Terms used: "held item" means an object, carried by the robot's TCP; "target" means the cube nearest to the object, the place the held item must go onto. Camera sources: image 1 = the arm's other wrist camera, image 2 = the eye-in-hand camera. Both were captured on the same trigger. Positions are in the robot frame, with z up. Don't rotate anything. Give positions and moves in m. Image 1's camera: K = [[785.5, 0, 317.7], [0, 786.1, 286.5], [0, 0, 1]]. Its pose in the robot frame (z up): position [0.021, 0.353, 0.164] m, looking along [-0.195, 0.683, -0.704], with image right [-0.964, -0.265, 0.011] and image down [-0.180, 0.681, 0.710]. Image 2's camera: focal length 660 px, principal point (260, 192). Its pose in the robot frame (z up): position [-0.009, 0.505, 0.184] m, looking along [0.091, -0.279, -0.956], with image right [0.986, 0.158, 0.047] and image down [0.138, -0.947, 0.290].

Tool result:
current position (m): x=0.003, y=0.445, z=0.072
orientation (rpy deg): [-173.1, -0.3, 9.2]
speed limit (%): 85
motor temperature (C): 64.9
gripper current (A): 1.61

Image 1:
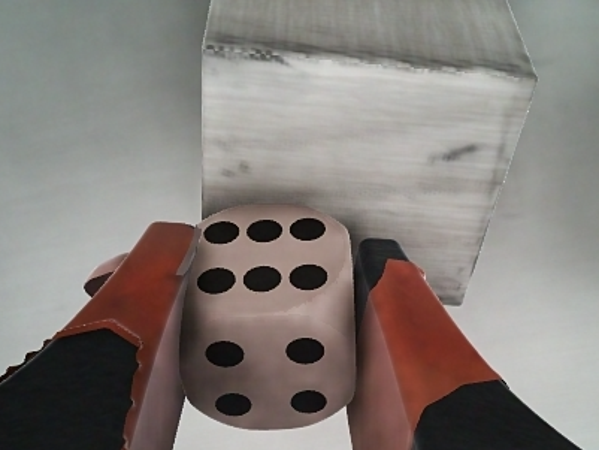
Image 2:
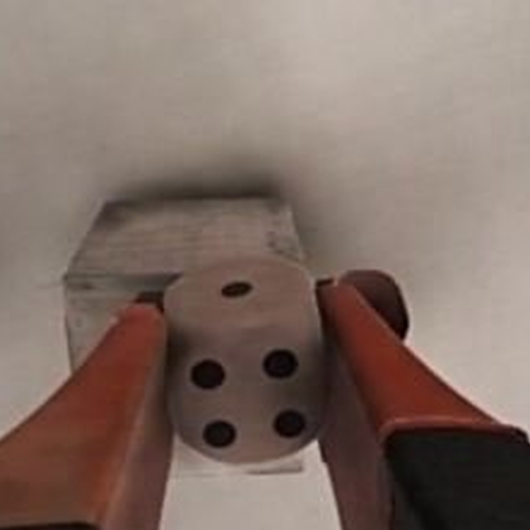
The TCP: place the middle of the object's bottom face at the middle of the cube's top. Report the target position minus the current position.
x=-0.009, y=-0.016, z=-0.001
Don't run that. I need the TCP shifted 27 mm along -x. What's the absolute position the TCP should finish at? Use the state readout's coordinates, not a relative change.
x=-0.024, y=0.445, z=0.072
